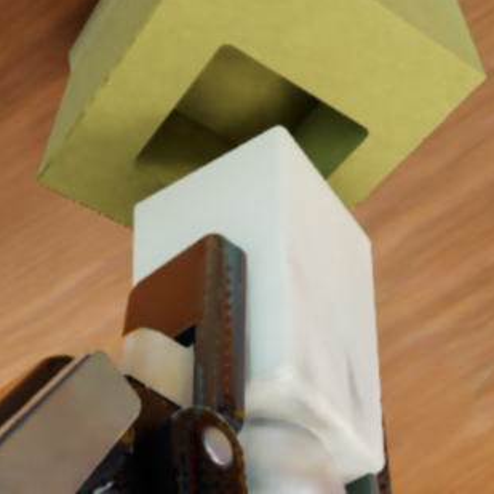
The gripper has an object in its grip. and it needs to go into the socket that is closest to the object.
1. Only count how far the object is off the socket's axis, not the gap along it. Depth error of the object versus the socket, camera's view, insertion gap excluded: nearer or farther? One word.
farther
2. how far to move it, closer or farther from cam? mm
closer, 9.1 mm
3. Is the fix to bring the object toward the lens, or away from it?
Toward the lens, 9.1 mm.
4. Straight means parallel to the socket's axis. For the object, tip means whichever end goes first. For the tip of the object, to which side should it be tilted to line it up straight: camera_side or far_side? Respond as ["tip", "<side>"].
["tip", "camera_side"]
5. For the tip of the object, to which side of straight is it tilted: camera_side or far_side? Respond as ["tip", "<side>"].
["tip", "far_side"]
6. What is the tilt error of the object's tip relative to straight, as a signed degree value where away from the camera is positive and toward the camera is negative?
+1.6°
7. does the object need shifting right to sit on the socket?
no
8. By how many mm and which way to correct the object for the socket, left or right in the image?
1.3 mm left
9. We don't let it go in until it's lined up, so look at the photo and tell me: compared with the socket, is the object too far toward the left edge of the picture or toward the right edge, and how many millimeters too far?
Toward the right edge, 1.3 mm
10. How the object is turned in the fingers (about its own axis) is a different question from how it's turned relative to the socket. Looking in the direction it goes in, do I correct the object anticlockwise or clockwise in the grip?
anticlockwise
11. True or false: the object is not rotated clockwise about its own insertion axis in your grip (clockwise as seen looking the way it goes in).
False
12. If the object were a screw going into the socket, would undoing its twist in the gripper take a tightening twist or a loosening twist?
It would take a loosening twist of 8.9 degrees.
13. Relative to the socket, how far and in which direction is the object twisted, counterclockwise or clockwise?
It's twisted 21.7° clockwise.
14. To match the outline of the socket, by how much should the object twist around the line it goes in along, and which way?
Anticlockwise, 21.7°.
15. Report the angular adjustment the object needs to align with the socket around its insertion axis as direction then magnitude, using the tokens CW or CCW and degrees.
CCW 21.7
